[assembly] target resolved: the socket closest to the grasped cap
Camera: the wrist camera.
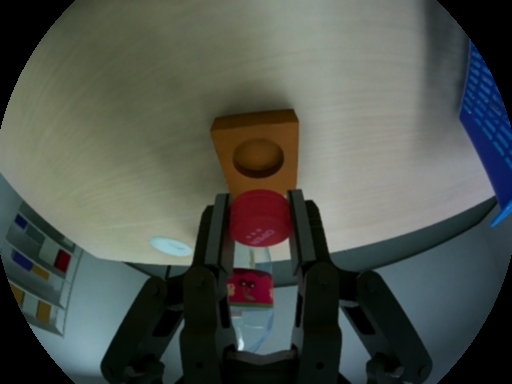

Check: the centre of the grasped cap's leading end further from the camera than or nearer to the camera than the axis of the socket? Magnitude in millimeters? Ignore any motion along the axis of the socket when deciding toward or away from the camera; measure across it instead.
2.7 mm nearer
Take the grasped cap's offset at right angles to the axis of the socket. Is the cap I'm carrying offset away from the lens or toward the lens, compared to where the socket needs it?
It's offset toward the lens.
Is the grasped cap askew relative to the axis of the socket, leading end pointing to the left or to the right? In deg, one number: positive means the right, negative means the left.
0
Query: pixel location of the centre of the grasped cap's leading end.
[260, 208]
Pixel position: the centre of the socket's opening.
[258, 160]
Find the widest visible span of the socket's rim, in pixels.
52
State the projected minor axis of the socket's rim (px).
40
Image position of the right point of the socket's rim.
[284, 159]
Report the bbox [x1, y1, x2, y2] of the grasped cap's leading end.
[230, 188, 289, 224]
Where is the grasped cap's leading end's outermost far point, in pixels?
[260, 224]
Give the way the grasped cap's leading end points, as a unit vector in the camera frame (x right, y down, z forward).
[0.00, -0.74, 0.67]
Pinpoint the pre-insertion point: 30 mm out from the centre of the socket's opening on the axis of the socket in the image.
[258, 194]
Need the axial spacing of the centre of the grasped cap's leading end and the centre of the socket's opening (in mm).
41.5
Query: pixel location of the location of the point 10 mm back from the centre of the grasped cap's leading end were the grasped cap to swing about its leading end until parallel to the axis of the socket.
[260, 226]
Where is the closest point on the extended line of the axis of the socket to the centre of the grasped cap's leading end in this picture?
[259, 211]
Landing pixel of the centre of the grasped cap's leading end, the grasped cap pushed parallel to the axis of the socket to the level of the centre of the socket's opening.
[258, 156]
